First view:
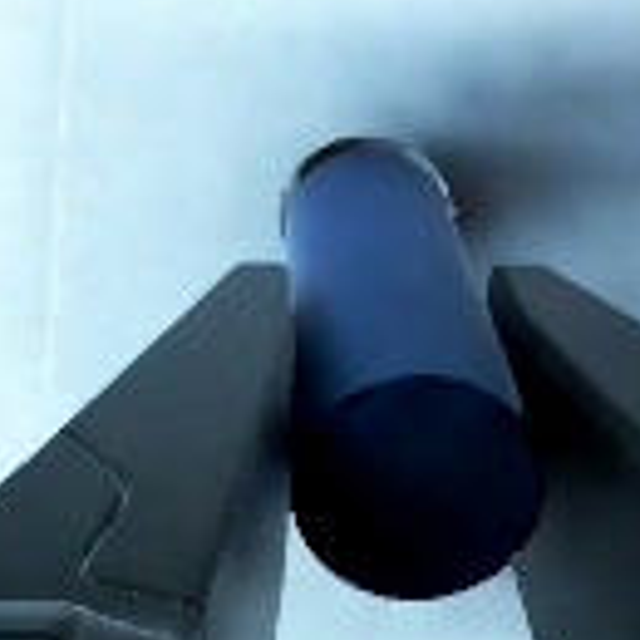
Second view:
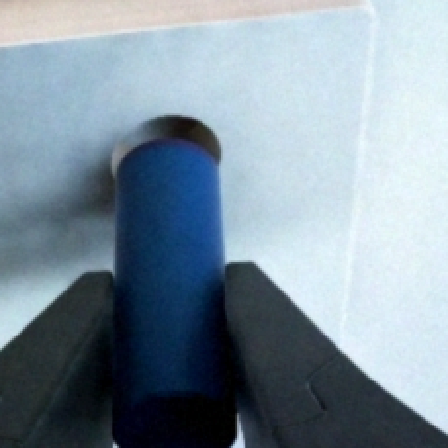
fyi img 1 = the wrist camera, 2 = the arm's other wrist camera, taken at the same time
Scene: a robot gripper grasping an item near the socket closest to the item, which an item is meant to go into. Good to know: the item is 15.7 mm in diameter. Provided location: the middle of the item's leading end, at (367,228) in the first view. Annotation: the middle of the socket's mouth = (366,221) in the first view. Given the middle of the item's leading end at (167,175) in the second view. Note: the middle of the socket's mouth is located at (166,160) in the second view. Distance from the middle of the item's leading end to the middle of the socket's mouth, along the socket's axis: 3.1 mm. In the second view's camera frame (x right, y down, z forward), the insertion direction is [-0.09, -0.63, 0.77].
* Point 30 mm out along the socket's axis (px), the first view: (336,349)
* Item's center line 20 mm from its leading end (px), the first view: (383,310)
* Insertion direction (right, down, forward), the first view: [0.13, -0.31, 0.94]
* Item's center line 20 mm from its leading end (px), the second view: (170,269)
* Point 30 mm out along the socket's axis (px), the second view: (200,298)
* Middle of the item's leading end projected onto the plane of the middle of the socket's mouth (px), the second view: (164,162)
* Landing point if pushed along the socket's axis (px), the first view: (370,217)
